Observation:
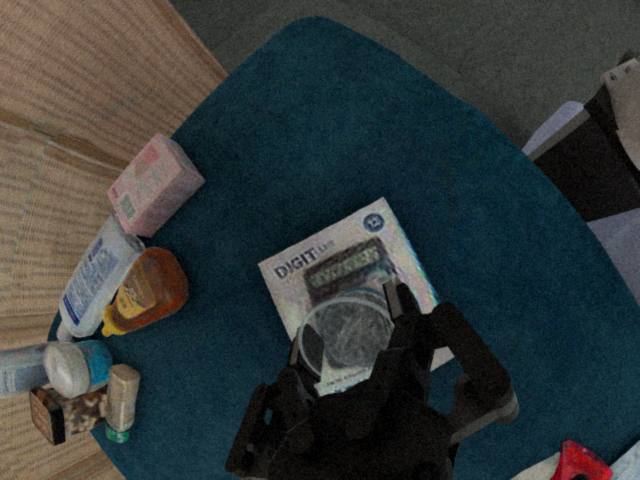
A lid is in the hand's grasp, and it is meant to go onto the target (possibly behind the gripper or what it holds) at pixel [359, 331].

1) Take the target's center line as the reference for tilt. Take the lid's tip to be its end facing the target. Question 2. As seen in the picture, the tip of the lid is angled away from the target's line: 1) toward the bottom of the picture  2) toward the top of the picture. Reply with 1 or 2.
2
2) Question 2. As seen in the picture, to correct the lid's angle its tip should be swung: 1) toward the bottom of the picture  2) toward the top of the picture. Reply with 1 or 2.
1
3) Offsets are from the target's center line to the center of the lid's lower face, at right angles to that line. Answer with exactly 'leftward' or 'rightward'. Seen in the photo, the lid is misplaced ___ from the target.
leftward
